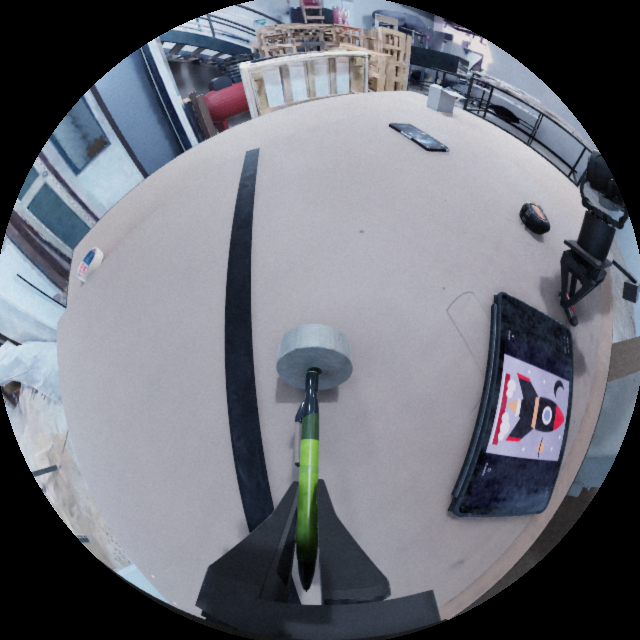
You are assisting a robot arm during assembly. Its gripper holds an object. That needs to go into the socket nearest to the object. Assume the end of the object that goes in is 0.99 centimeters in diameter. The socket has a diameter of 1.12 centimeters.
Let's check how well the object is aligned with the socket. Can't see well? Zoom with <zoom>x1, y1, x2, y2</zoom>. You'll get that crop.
<zoom>260, 330, 360, 430</zoom>
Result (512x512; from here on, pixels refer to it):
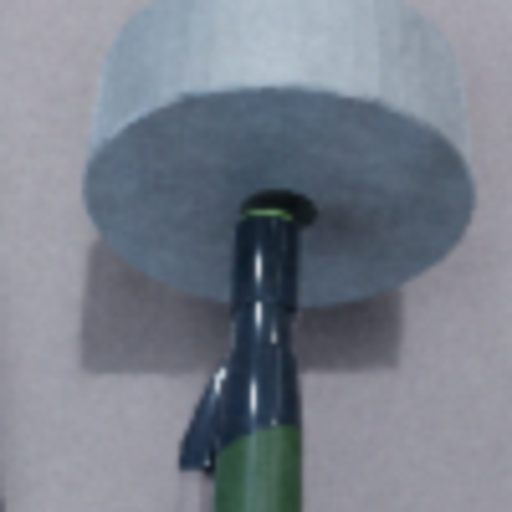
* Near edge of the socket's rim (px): [279, 190]
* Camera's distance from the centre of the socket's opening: 16.6 cm
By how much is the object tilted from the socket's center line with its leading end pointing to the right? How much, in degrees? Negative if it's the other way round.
0
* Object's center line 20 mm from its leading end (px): [263, 343]
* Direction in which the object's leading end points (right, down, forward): [0.01, -0.69, 0.72]
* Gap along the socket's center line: 0.1 mm
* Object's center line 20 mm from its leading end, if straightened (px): [262, 341]
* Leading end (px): [267, 220]
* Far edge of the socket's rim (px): [277, 233]
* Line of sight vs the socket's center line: 56°
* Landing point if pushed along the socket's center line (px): [267, 219]
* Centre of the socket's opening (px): [278, 212]
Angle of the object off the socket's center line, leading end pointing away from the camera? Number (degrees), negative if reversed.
-1
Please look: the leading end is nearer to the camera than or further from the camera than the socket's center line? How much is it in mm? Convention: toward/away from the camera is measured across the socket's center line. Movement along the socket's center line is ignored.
2.0 mm further
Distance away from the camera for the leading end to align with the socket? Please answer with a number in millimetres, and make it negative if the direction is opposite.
-2.0
